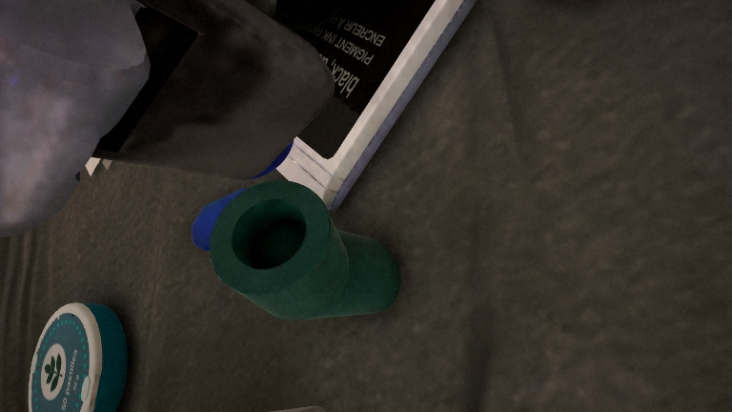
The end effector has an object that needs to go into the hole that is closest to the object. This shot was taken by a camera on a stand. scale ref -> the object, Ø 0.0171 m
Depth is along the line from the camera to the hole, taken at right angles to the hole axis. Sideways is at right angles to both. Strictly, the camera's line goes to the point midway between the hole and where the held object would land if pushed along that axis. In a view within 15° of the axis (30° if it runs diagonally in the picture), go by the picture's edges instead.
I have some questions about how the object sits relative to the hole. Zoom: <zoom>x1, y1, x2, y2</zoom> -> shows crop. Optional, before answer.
<zoom>150, 60, 380, 290</zoom>
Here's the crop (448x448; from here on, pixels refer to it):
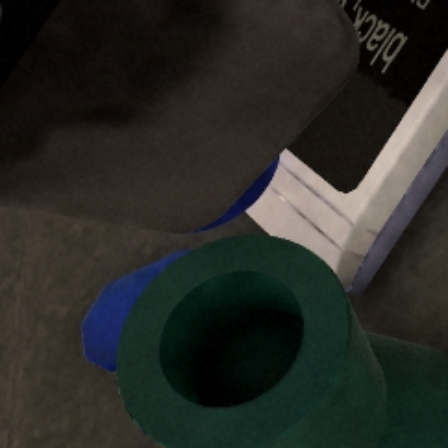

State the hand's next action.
Swing the object's rear end 6° farther from the camera, pivoting on its leading end. Move the object 8 mm left and 3 mm closer to the camera. Then guide it straight in.
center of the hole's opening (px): x=231, y=336
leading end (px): x=195, y=156
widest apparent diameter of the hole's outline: 153 px
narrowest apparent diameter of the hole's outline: 125 px
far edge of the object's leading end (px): x=153, y=101
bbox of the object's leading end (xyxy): [109, 83, 282, 235]
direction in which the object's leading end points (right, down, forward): [0.09, 0.38, 0.92]
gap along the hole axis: 25 mm
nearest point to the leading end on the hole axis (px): x=135, y=223
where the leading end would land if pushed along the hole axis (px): x=274, y=280
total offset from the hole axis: 9 mm
